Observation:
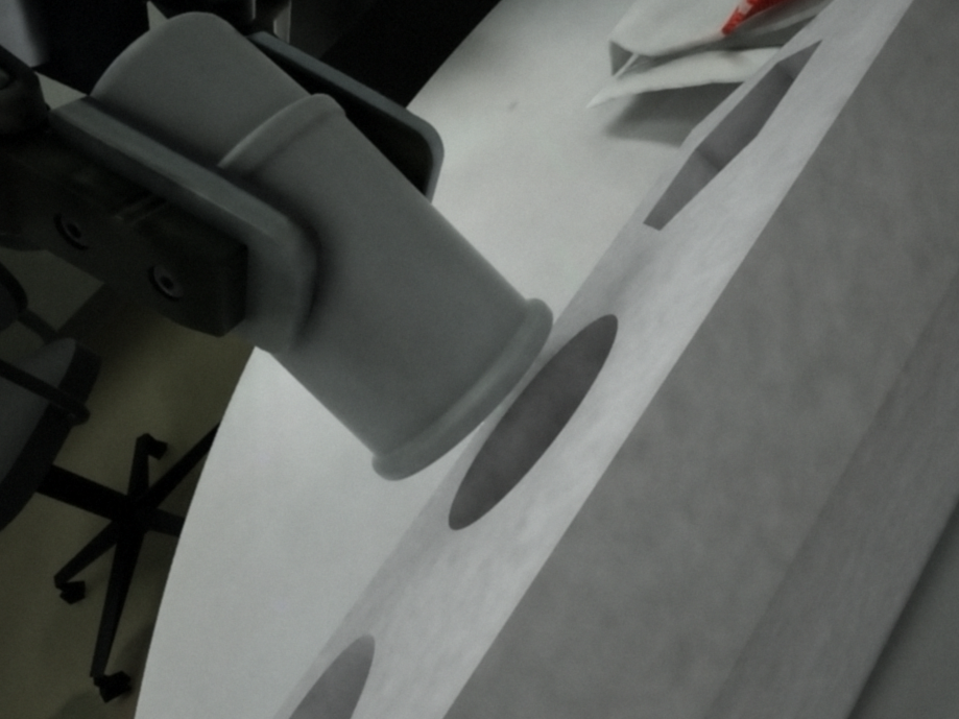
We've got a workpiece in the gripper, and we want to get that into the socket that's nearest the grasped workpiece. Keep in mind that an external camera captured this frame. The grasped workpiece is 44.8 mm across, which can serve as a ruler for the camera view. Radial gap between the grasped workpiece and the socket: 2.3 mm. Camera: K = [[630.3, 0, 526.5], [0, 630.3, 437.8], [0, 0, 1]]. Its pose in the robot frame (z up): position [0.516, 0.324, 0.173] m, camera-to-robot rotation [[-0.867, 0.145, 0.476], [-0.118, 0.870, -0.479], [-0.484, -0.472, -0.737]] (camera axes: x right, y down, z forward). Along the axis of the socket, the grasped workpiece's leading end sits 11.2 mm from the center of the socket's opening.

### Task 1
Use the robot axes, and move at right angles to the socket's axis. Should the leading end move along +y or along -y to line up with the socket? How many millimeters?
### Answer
+y, 0.3 mm
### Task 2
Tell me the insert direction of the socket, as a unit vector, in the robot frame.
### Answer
[-0.48, 0.32, -0.82]
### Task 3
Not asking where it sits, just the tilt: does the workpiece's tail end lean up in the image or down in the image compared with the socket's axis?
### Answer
up
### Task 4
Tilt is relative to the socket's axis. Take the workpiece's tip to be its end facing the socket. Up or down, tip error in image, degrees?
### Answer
Down 8°
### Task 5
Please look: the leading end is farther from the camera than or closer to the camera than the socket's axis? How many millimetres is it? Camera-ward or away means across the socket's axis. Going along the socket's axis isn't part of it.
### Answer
farther, 4.8 mm
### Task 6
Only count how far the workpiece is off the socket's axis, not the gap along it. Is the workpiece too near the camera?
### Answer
No
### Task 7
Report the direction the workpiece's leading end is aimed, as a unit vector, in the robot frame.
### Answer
[-0.30, 0.33, -0.89]
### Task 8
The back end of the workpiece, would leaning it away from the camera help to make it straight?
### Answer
Yes
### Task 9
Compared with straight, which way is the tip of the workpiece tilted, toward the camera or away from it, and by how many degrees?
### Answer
Away from the camera, 8°
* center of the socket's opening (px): [528, 419]
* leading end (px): [468, 394]
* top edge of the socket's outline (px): [608, 314]
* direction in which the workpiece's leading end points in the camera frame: [0.66, 0.66, 0.36]
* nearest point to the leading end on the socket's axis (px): [480, 382]
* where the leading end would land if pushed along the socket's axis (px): [514, 429]
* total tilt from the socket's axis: 11°
